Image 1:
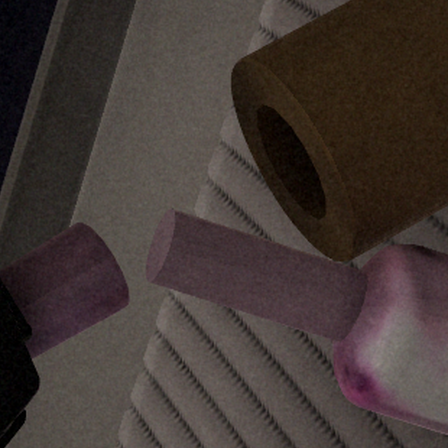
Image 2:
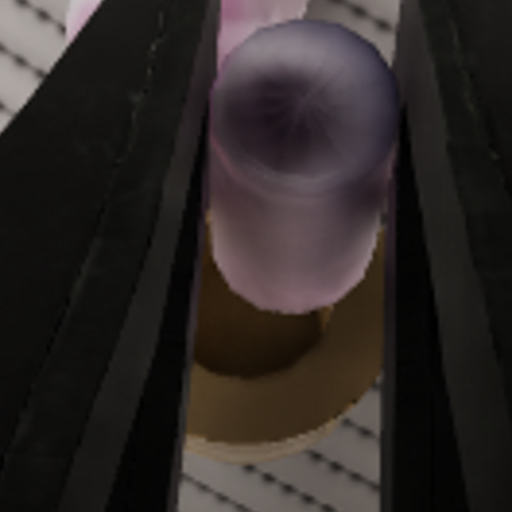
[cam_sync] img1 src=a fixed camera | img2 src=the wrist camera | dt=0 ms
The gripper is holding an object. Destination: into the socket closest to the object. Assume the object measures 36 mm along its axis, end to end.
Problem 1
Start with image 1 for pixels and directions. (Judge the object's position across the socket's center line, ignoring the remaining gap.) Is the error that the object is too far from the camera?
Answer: Yes

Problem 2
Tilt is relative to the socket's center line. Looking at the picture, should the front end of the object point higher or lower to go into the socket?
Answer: lower

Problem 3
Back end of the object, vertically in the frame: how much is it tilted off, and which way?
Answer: 2°, down

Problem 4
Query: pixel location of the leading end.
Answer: (105, 262)

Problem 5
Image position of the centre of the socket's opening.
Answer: (291, 162)

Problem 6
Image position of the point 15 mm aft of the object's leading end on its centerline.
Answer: (25, 309)

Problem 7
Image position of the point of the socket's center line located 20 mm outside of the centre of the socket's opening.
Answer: (185, 220)

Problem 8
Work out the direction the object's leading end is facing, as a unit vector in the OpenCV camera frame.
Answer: [0.82, -0.48, 0.32]

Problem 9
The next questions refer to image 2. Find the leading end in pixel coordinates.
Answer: (292, 238)

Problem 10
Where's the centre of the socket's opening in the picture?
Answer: (246, 295)

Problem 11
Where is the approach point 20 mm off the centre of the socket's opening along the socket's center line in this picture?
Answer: (247, 259)

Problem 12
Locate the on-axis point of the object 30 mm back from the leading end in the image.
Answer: (303, 130)

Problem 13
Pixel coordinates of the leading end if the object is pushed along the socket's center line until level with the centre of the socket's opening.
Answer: (280, 303)

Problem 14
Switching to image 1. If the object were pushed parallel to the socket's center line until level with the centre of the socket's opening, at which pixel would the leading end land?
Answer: (284, 165)

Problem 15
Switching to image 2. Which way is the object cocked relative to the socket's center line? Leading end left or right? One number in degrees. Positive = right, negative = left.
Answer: 1

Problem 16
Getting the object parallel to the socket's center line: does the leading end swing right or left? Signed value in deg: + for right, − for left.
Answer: -1
